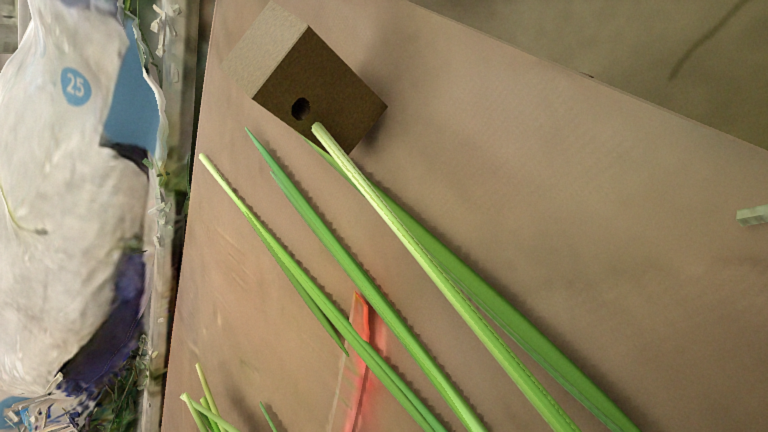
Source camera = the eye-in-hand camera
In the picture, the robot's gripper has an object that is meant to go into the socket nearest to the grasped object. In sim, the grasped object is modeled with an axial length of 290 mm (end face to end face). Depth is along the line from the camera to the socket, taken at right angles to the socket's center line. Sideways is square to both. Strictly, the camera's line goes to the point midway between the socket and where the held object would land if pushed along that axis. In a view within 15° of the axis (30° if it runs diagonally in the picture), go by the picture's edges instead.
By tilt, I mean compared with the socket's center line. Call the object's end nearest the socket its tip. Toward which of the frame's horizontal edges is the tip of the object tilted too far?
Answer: Toward the top edge

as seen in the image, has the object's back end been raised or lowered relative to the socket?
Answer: it's been lowered.

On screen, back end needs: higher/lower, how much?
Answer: Higher, 5°

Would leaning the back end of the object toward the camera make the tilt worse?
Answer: Yes

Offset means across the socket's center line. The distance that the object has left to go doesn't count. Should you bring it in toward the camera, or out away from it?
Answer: In toward the camera

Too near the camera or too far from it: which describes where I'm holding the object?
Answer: Too far from it.

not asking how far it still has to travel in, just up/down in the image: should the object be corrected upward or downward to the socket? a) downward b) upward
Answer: b

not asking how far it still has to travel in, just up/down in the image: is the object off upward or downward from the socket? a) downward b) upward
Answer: a

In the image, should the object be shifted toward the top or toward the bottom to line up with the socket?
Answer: Toward the top
